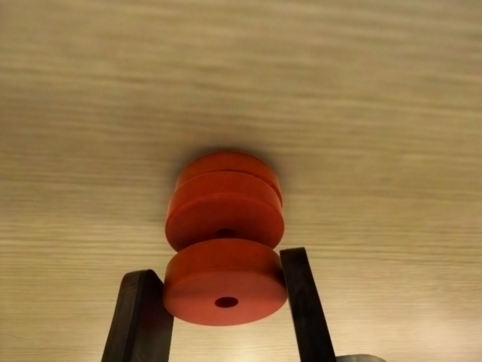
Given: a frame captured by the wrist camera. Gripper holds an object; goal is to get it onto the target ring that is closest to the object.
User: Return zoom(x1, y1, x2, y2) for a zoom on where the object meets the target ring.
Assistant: zoom(100, 100, 350, 350)
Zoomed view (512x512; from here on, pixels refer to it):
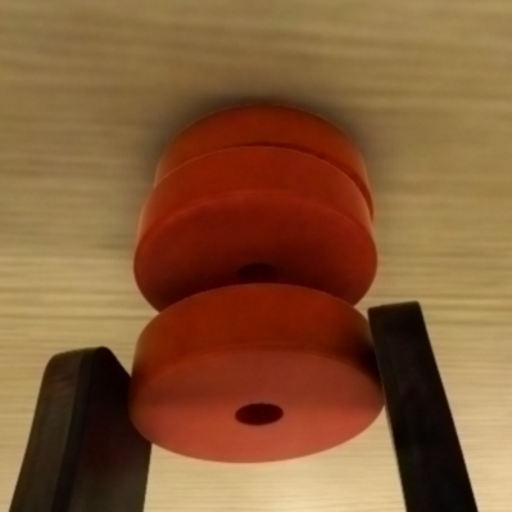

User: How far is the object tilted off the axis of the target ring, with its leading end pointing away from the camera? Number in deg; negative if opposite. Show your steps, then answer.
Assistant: If it were straight, the object would be seen about 60° from end-on
It's seen about 60° from end-on
Its tail end leans 60 - 60 = 0°
Answer: 0

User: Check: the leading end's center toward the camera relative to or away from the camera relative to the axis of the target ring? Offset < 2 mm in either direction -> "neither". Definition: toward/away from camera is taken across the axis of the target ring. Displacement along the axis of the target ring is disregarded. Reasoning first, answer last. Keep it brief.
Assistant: Leading end at (256, 351), target ring at (257, 277)
Gap along the axis ≈ 6.8 mm
Pushed straight on, it lands at (256, 313)
Its miss has a component of 35.1 px away from the camera
Scale that way ≈ 3.77 px/mm
Offset = 35.1 / 3.77 = 9.3 mm
Answer: Away

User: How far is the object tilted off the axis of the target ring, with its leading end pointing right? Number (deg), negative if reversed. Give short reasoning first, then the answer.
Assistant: Leading end at (256, 351)
10 mm back along its center line: (258, 416)
If it were straight, that would be at (258, 416)
The difference has a component of 0.8 px right
At about 7.14 px/mm, that's 0.8 / 7.14 = 0.1 mm
Its tail end leans asin(0.1 / 10) = 1° that way, so its leading end points left
Answer: -1

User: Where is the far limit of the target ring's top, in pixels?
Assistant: (258, 343)

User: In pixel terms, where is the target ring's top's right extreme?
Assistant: (378, 274)

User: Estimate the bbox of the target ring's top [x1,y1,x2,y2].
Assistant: [133, 193, 379, 342]

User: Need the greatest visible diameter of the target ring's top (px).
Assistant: 247 px

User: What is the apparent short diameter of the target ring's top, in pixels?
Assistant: 149 px

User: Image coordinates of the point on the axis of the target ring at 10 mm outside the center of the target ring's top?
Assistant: (258, 337)

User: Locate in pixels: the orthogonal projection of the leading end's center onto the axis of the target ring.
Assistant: (258, 317)
